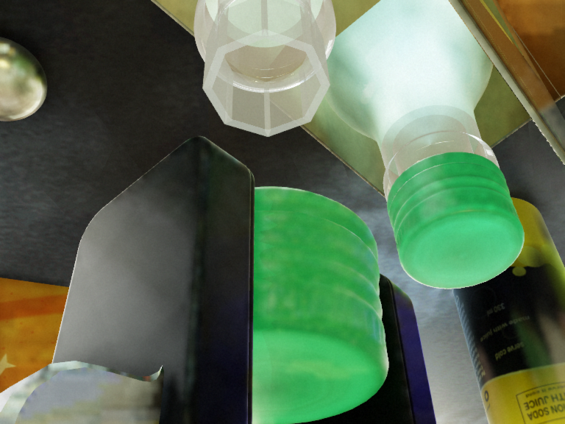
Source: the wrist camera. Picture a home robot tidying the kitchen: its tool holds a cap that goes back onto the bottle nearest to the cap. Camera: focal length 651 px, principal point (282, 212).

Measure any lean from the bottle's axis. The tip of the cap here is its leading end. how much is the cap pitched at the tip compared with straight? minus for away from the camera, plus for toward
+5°
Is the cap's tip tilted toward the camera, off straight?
Yes.
